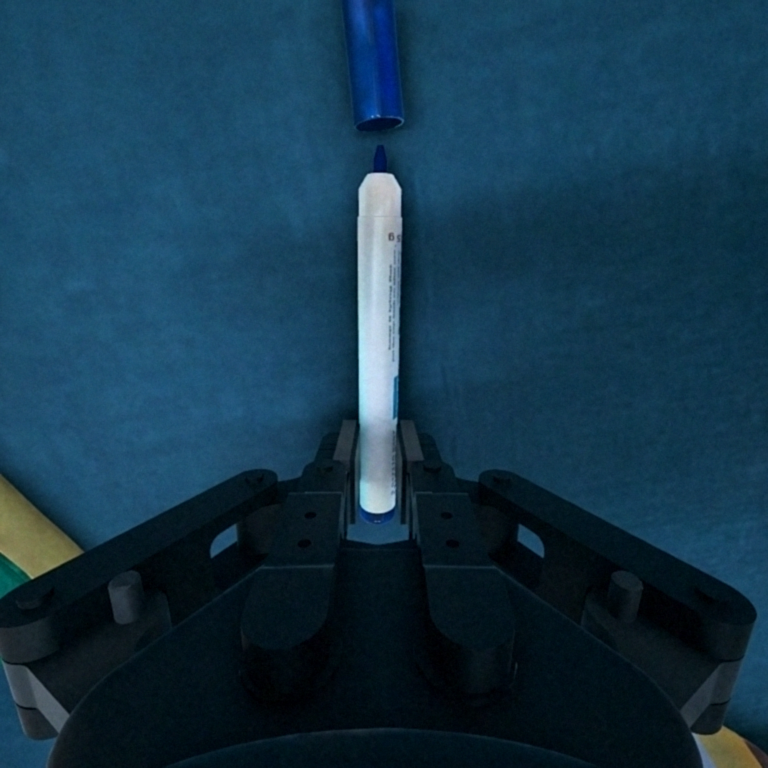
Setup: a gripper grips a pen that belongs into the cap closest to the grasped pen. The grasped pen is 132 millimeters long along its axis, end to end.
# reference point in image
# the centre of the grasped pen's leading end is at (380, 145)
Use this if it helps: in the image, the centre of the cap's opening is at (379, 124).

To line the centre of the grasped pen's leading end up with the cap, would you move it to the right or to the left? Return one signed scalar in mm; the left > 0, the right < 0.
-0.2
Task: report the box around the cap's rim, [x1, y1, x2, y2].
[356, 117, 401, 131]
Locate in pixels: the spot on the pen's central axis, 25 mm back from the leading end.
(379, 233)
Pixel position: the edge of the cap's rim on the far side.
(379, 130)
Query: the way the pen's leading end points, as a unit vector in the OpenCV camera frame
[0.01, -0.95, -0.32]
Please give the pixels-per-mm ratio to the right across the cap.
3.4
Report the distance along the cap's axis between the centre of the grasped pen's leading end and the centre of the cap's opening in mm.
5.5 mm
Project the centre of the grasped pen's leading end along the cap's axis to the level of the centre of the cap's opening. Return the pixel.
(378, 124)
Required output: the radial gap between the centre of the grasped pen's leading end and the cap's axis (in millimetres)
0.3
